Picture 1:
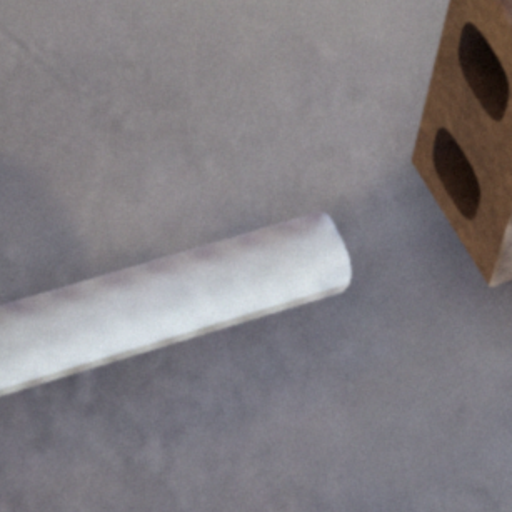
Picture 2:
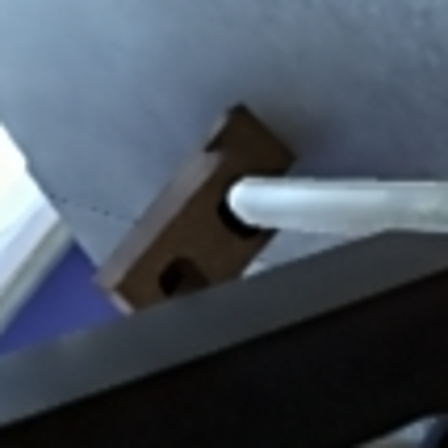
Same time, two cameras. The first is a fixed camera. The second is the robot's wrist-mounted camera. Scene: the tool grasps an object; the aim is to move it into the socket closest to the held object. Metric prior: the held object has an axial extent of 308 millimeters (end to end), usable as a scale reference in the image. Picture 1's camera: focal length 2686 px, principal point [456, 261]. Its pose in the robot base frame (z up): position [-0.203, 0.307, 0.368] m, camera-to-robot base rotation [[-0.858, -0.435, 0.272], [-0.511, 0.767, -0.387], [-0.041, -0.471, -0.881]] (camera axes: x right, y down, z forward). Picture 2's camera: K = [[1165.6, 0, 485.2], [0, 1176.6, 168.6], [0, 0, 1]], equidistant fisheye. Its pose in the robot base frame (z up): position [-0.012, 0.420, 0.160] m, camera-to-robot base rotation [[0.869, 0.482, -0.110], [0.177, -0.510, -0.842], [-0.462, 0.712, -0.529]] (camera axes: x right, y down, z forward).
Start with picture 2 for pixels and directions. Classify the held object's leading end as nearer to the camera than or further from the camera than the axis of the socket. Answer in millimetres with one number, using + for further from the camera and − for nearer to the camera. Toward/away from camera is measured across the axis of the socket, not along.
-5
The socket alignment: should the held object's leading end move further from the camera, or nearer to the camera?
Further
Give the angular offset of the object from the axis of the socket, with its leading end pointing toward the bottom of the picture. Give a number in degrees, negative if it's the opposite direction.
-1
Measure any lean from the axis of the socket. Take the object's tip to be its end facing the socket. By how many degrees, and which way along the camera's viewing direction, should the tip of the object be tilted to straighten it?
6° away from the camera
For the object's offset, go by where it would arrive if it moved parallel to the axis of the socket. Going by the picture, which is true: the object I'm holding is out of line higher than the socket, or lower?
higher
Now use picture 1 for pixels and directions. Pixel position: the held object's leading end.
[339, 249]
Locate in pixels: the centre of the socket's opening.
[455, 174]
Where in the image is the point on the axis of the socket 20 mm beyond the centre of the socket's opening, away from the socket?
[330, 219]
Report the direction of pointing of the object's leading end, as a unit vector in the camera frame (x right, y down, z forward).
[0.91, -0.29, 0.29]
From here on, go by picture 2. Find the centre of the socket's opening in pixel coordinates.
[243, 213]
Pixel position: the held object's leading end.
[248, 202]
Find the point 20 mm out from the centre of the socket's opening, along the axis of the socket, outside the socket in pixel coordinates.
[266, 213]
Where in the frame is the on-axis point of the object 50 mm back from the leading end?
[345, 202]
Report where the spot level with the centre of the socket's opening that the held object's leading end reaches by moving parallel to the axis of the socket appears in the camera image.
[224, 203]
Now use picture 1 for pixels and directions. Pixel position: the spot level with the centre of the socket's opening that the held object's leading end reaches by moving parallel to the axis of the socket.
[476, 198]
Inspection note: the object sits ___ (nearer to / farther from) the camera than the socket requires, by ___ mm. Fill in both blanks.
Nearer to, 4 mm
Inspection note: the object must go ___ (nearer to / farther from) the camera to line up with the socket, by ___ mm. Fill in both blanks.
Farther from, 4 mm
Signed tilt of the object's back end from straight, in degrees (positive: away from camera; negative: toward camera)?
+6°
